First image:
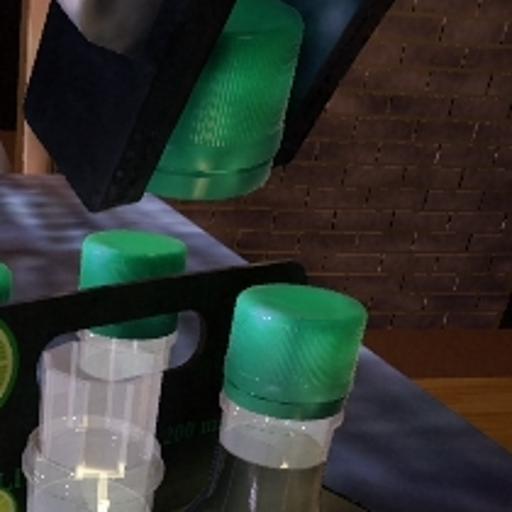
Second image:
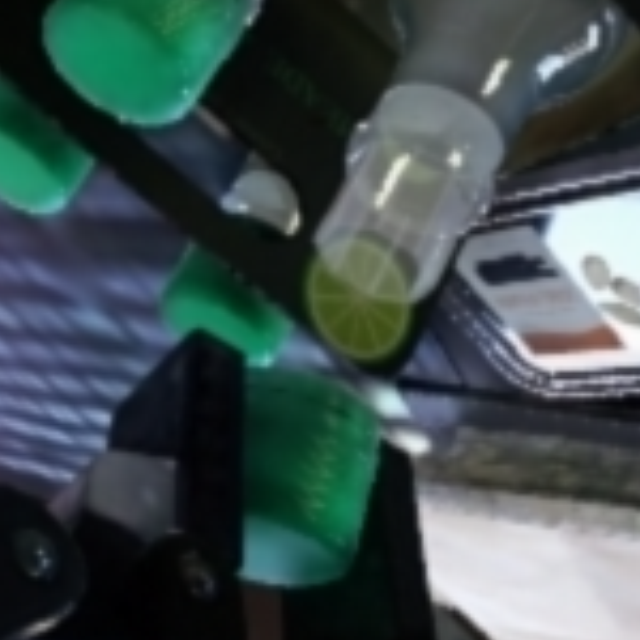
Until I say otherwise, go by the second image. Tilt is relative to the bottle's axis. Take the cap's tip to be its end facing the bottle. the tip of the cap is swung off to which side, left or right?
left

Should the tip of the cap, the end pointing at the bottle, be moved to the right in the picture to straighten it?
Yes

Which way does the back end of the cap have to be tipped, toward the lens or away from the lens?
Away from the lens

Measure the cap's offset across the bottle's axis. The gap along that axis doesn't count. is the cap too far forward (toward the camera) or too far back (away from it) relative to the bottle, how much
too far forward, 10 mm
